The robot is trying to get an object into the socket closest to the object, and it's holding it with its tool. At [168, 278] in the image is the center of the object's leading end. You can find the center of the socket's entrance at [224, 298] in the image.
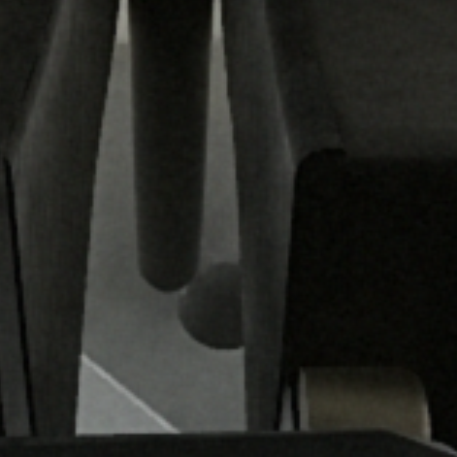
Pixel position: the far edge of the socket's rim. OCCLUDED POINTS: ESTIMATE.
[224, 251]
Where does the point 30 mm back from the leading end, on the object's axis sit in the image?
[170, 104]
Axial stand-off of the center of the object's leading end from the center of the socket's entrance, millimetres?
1.9 mm
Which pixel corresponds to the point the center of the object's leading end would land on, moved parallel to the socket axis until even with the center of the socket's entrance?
[168, 288]
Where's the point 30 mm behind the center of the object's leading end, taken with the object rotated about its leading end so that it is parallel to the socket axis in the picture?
[169, 105]
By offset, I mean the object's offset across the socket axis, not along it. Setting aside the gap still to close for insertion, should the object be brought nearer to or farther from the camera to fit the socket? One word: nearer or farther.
nearer
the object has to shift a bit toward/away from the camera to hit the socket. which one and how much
toward, 1.3 mm
